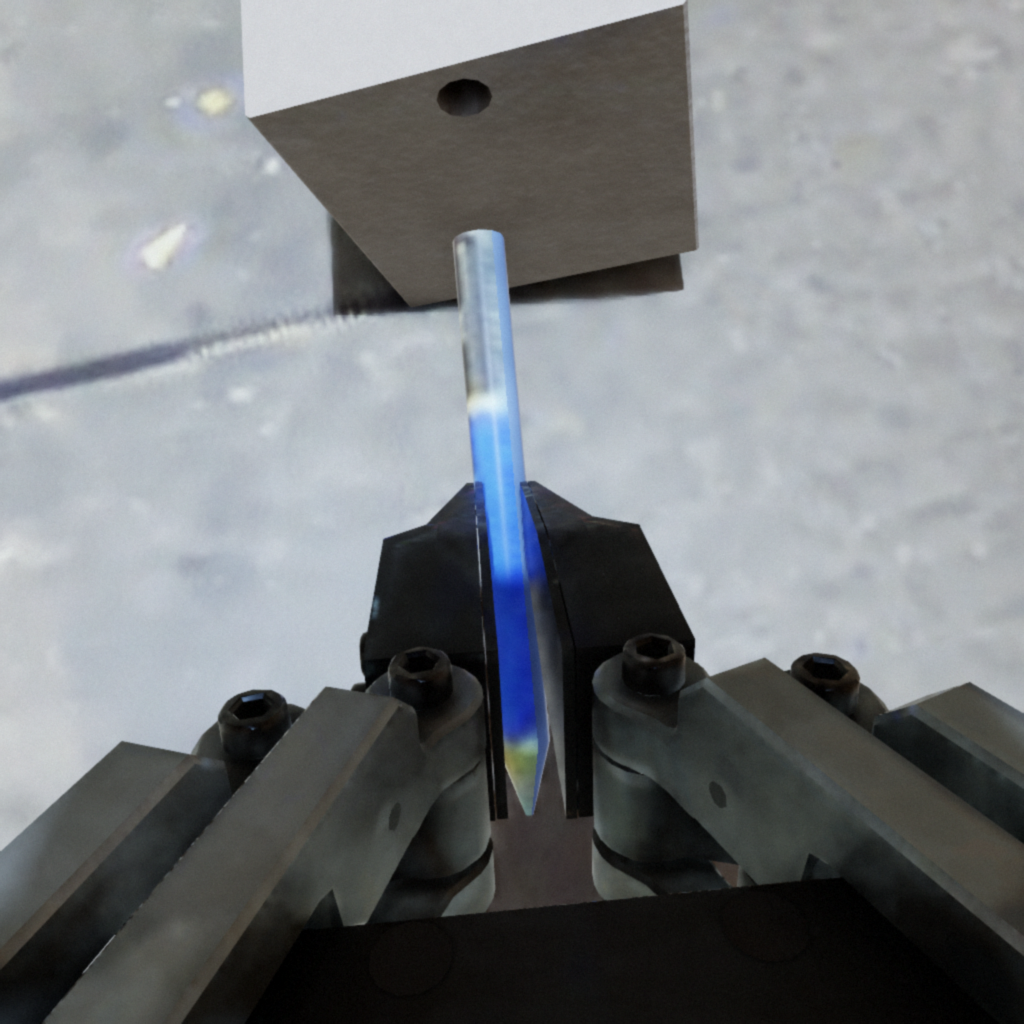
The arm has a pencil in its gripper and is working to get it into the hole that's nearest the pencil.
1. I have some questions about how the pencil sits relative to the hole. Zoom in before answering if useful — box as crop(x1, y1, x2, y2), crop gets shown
crop(310, 60, 820, 570)
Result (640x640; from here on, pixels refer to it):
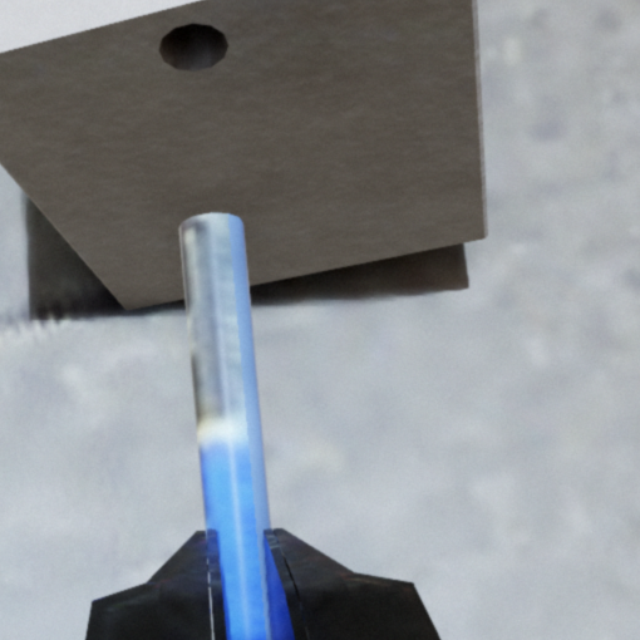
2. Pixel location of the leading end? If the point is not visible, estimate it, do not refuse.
[211, 225]
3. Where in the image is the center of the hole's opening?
[193, 48]
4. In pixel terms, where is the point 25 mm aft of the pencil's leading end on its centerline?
[228, 416]
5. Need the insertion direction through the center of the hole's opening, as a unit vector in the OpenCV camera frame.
[-0.10, -0.98, 0.20]
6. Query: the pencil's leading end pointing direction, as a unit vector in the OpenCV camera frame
[-0.09, -0.99, 0.07]
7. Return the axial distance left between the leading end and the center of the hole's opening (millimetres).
24.8
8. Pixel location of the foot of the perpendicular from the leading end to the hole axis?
[210, 218]
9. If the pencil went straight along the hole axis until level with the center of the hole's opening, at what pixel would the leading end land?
[194, 57]
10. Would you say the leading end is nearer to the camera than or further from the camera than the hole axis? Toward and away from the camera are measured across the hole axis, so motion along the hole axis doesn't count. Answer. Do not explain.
Further
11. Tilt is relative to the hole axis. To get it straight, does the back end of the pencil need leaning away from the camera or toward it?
Toward the camera
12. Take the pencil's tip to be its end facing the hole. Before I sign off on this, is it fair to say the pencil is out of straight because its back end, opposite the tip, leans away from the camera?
Yes
